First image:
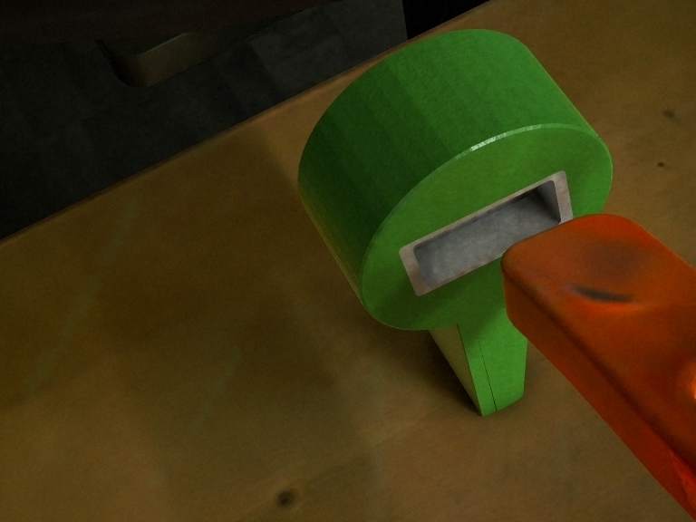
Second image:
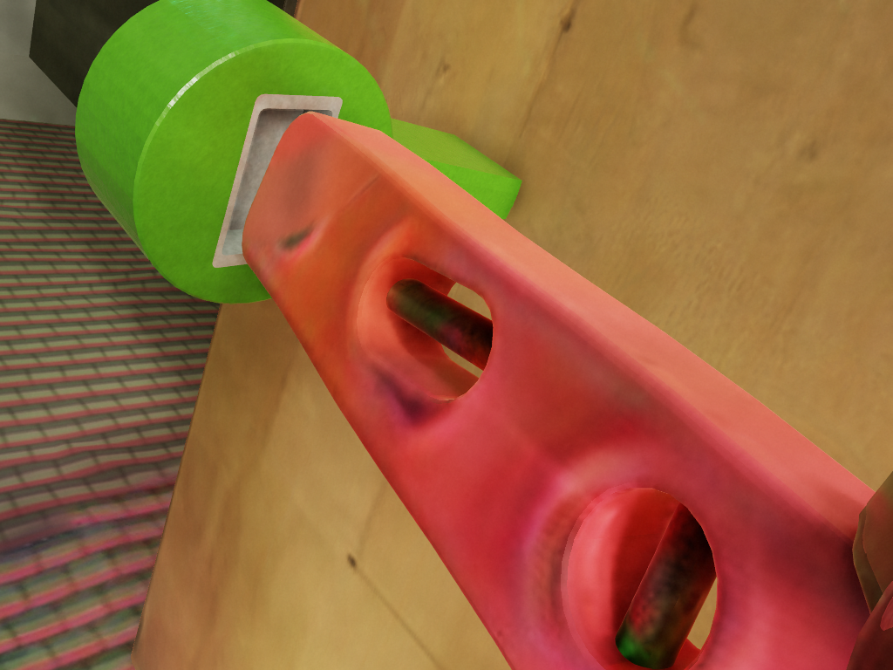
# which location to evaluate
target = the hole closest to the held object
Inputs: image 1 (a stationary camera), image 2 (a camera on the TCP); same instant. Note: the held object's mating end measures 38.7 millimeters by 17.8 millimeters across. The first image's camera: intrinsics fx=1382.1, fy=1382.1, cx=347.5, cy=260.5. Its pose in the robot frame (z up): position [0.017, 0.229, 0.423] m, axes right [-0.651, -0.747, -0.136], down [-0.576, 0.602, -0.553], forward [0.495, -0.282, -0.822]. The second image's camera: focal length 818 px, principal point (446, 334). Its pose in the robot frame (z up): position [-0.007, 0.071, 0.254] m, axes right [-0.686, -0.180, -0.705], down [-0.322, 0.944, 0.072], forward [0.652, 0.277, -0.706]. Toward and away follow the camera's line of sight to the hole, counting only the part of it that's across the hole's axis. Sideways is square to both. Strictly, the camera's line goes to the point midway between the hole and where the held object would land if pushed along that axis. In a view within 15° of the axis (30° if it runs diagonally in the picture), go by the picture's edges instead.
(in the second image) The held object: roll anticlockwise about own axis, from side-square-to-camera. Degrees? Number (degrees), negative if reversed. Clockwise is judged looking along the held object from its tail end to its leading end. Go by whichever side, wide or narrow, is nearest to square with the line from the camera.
24
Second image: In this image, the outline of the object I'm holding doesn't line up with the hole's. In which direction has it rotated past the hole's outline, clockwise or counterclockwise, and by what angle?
Clockwise, 10°.
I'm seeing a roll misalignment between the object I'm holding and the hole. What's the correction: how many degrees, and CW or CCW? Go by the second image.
10° CCW
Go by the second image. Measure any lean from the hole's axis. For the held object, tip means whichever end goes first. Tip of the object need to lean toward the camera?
Yes
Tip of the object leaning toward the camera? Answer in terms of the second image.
No
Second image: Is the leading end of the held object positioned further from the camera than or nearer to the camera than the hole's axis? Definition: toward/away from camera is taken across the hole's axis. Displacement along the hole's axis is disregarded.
Nearer
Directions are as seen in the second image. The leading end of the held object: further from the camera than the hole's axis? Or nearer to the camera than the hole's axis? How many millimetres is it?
Nearer, 9.6 mm
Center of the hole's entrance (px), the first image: (489, 234)
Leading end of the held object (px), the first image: (550, 252)
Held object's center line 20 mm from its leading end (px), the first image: (599, 298)
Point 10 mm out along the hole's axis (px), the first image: (508, 263)
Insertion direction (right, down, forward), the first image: [-0.43, -0.71, 0.55]
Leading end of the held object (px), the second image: (298, 181)
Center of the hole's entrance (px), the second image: (276, 183)
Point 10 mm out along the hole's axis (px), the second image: (297, 202)
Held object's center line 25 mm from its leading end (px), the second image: (338, 224)
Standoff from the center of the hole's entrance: 16.3 mm
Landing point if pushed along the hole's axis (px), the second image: (263, 151)
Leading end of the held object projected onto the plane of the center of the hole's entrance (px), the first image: (517, 206)
